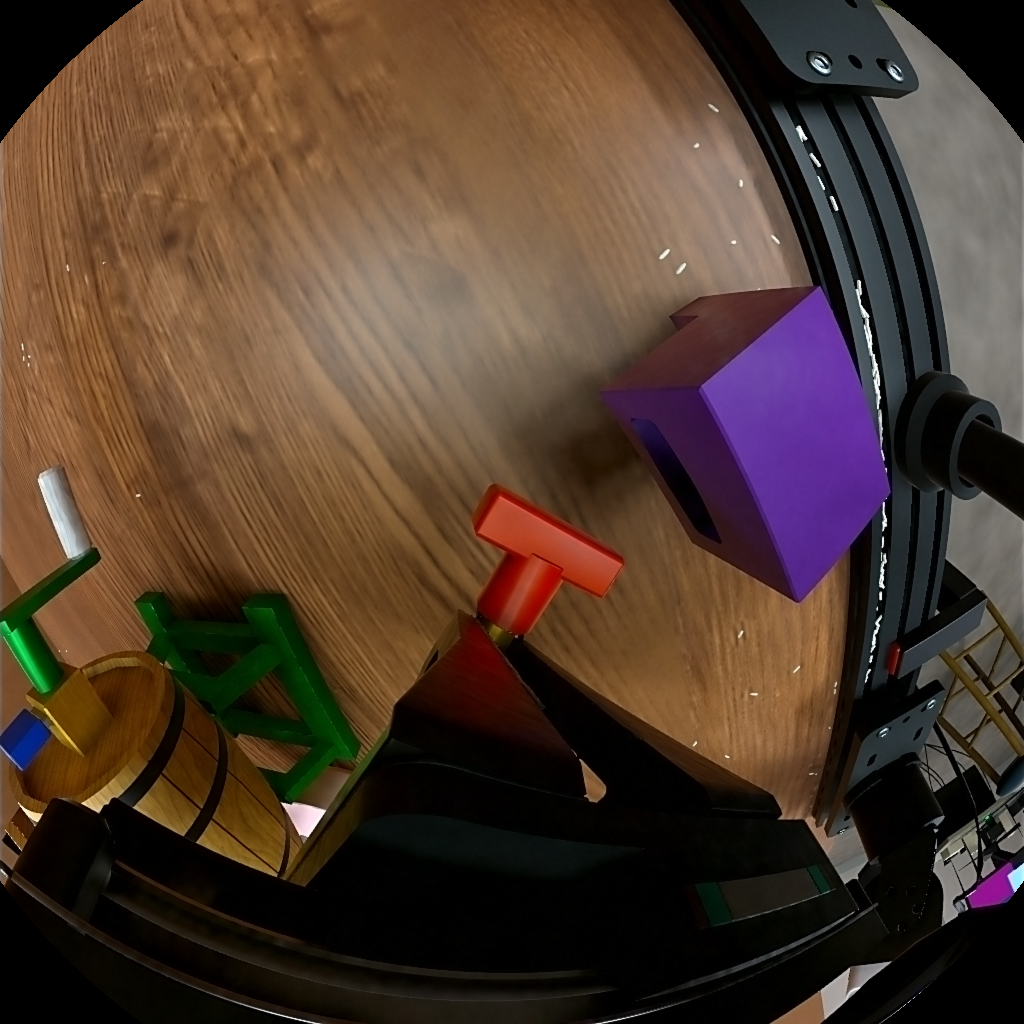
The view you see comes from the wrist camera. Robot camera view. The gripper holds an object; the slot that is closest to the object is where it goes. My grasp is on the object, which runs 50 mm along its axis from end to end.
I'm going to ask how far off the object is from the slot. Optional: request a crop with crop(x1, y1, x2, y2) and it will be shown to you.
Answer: crop(350, 230, 820, 700)
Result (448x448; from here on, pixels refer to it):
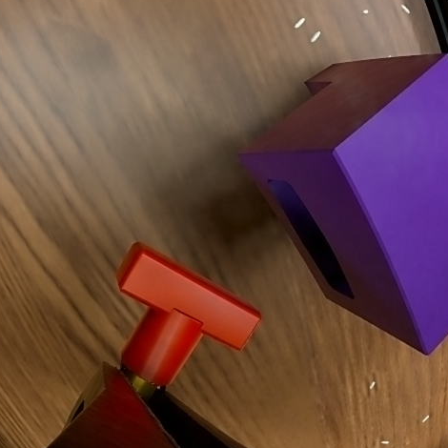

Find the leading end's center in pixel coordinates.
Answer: [201, 277]

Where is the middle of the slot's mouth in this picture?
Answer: [313, 240]

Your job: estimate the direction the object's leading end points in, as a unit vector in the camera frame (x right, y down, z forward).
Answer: [0.51, -0.85, -0.14]

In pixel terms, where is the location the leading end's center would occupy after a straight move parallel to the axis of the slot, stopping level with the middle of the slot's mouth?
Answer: [287, 207]

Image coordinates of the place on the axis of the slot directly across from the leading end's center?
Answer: [229, 311]

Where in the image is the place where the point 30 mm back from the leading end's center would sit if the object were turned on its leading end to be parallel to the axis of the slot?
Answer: [110, 349]

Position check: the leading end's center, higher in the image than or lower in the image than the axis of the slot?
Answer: Higher

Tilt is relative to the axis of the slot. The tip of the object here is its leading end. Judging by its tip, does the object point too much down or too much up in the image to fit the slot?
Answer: up

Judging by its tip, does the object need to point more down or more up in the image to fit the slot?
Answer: down

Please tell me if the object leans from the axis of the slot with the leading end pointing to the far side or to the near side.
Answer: Near side

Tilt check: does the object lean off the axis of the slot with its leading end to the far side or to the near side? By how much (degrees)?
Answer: Near side, 11 degrees

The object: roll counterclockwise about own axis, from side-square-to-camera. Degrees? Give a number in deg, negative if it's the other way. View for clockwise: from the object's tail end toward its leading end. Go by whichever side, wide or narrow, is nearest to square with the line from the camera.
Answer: -22
